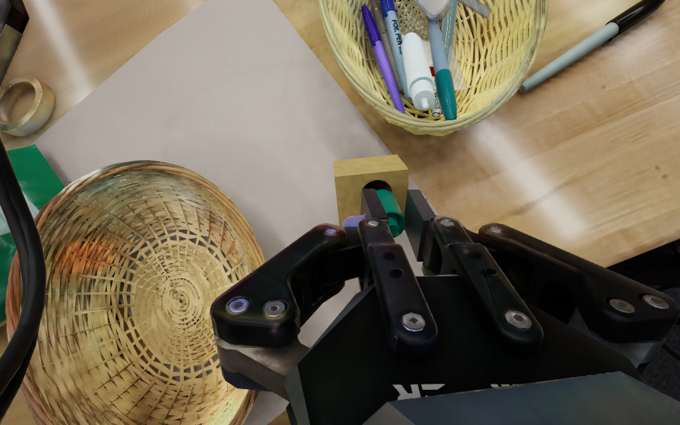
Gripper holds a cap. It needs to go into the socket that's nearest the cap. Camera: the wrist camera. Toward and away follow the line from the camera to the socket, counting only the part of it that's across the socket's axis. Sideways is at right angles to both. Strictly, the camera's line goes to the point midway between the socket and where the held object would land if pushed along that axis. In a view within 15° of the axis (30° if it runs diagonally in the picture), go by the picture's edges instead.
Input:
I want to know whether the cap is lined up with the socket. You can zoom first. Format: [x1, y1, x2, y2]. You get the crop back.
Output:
[320, 170, 420, 270]
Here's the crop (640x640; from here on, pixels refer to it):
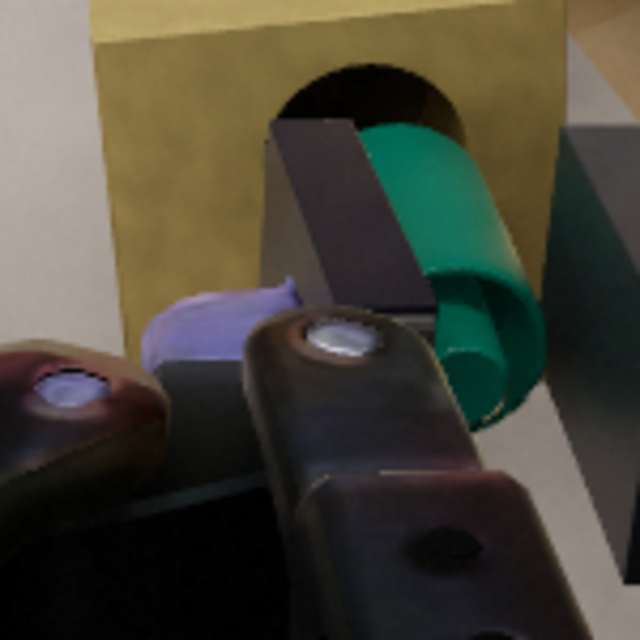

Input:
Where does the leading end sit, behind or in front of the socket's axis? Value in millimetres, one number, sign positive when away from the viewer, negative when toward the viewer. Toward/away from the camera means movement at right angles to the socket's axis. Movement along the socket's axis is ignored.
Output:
+6.2

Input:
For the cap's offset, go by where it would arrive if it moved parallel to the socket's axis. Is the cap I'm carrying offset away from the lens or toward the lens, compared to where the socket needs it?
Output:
It's offset away from the lens.

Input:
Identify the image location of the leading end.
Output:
x=391, y=215

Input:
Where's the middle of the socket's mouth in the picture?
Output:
x=365, y=161

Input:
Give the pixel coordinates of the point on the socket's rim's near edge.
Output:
x=330, y=71

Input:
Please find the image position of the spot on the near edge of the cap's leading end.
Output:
x=359, y=131

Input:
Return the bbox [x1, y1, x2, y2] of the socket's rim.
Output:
[262, 63, 467, 254]

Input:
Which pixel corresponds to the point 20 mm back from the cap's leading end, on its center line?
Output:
x=428, y=302

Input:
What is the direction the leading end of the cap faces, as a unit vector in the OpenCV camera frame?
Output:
[-0.04, -0.41, 0.91]

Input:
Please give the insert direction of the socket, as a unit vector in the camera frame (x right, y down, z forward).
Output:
[-0.03, -0.42, 0.91]

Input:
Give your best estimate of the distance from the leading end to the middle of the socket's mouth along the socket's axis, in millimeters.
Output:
0.3

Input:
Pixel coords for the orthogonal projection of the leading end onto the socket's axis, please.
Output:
x=365, y=162

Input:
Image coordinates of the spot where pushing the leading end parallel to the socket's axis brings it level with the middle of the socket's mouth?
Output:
x=391, y=213
